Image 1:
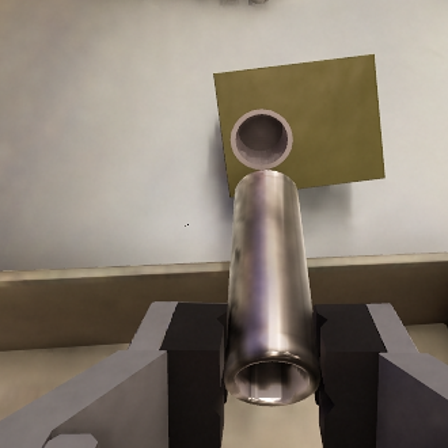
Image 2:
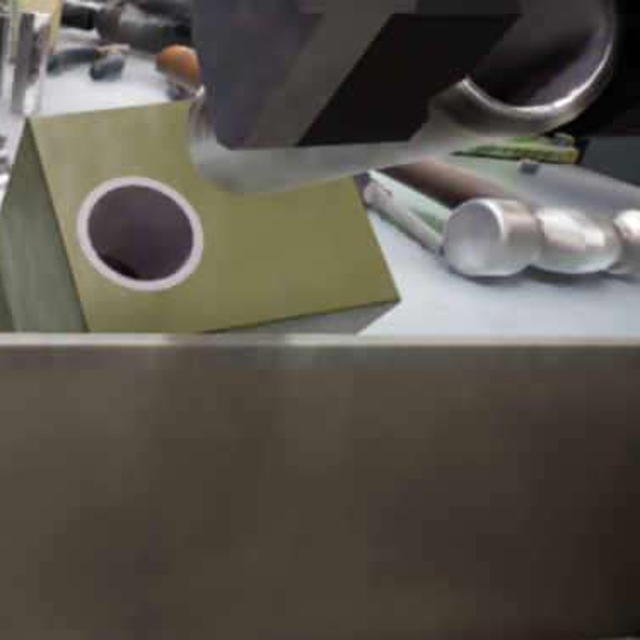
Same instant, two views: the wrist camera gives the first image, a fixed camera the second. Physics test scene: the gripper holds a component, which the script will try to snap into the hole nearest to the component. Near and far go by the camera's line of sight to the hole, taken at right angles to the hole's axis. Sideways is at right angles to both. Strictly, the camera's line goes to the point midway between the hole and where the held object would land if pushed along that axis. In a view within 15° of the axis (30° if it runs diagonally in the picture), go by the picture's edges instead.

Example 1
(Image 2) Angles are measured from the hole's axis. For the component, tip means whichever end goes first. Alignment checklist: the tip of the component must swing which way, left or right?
right

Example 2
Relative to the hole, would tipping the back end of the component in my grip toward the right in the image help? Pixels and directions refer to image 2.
No

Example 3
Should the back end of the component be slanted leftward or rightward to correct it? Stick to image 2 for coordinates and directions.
It should be slanted leftward.

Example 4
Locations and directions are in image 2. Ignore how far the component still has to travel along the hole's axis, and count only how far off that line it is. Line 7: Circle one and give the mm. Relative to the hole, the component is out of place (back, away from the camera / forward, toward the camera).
Forward, toward the camera, 5.9 mm

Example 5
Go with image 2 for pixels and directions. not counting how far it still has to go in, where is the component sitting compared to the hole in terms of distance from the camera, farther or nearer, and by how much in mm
nearer, 5.9 mm

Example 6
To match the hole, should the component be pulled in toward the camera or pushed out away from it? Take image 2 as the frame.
Pushed out

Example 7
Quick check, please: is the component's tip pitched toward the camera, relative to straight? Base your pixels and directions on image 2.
No

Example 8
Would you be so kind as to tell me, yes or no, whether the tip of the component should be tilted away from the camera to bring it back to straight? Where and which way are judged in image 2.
No

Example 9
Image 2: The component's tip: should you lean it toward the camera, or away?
toward

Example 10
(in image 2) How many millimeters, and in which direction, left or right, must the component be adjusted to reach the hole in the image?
5.2 mm, left

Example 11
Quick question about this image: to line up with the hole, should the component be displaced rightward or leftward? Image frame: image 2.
It should be displaced leftward.
